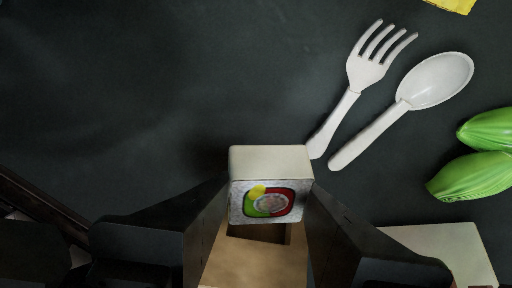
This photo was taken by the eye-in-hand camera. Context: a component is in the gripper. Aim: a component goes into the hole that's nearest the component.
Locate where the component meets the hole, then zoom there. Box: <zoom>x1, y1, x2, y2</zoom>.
<zoom>160, 110, 310, 260</zoom>
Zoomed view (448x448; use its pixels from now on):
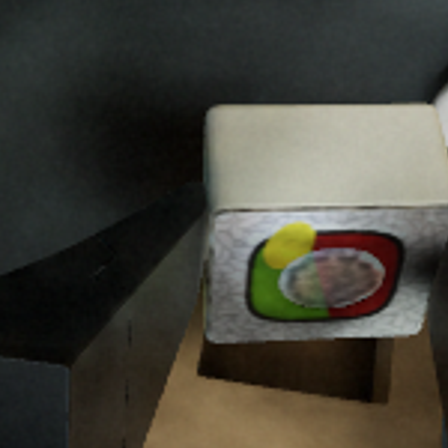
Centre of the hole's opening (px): (299, 335)
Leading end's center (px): (307, 287)
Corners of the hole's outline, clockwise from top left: (214, 267), (396, 296), (388, 406), (195, 376)
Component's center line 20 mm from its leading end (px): (317, 218)
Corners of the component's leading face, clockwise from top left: (202, 239), (398, 235), (418, 337), (205, 345)
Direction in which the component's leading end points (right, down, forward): [-0.07, 0.69, 0.72]
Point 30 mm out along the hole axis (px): (318, 282)
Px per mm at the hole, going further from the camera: 4.7
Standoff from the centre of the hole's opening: 0.032 m
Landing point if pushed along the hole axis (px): (287, 343)
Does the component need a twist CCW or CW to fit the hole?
It needs an 11° twist CW.
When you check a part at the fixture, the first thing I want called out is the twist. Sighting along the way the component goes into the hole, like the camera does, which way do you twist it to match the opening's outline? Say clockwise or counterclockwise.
clockwise
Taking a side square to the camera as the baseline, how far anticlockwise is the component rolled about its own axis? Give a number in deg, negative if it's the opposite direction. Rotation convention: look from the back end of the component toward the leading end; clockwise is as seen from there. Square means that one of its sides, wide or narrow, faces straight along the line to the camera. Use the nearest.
13
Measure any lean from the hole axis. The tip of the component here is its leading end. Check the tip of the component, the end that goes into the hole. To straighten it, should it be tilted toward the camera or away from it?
Away from it
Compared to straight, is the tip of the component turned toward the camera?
Yes
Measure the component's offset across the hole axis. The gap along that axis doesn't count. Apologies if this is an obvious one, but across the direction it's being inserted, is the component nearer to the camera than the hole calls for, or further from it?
nearer
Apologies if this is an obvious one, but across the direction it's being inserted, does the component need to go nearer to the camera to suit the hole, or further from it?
further
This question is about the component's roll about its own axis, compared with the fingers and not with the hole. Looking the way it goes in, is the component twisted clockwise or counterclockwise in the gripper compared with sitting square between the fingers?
It's twisted counterclockwise in the gripper.
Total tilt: 13 degrees
